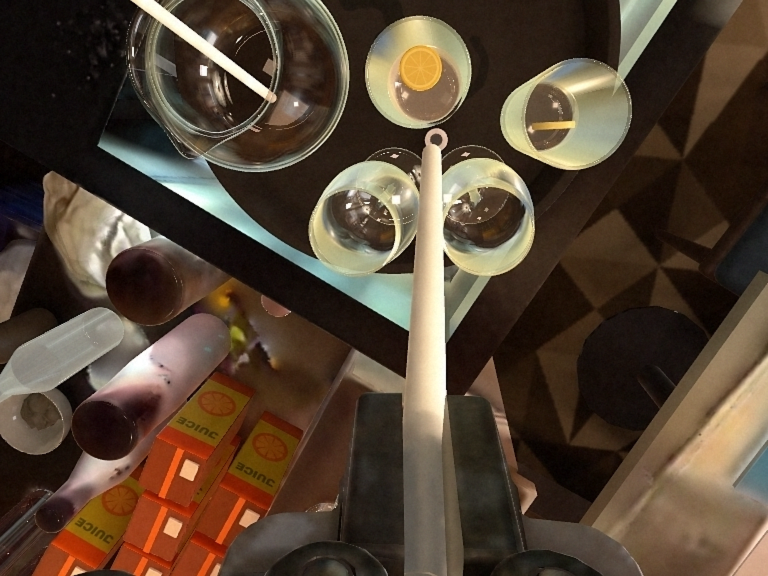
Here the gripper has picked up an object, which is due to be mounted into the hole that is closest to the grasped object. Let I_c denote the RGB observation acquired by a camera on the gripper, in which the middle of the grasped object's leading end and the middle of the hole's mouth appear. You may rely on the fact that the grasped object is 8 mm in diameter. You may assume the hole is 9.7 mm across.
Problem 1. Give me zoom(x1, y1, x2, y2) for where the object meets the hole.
zoom(390, 100, 490, 200)
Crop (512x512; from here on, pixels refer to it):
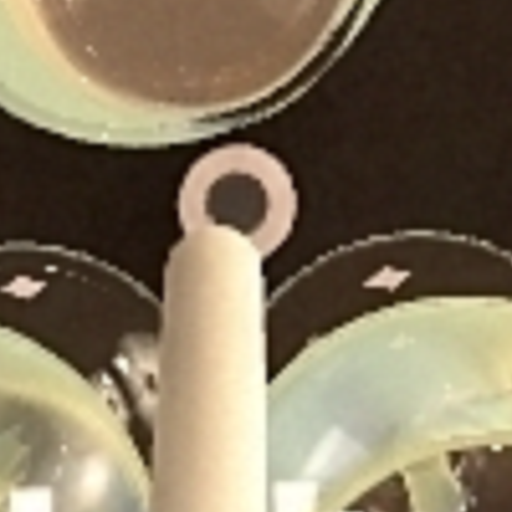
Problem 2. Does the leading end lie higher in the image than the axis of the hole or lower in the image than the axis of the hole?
lower
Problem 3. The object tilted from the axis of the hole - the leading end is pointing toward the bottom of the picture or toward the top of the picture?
up
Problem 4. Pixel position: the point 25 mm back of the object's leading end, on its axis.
(211, 367)
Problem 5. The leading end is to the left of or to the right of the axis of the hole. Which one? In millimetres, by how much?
1 mm left
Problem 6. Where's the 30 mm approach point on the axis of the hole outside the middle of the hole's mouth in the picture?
(235, 209)
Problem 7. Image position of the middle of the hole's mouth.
(236, 205)
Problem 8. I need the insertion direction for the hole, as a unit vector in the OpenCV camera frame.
[0.09, -0.26, 0.96]
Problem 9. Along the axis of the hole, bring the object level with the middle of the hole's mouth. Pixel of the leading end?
(232, 215)
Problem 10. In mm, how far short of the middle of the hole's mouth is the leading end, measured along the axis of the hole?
Can't tell exactly when looking along the axis: probably 196 to 244 mm. A look from the side would settle it.
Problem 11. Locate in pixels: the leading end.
(213, 273)
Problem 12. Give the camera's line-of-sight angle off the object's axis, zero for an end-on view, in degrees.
16.3
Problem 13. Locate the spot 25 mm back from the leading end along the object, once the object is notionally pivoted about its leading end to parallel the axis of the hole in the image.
(209, 286)
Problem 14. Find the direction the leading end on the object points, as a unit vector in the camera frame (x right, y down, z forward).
[0.08, -0.49, 0.87]
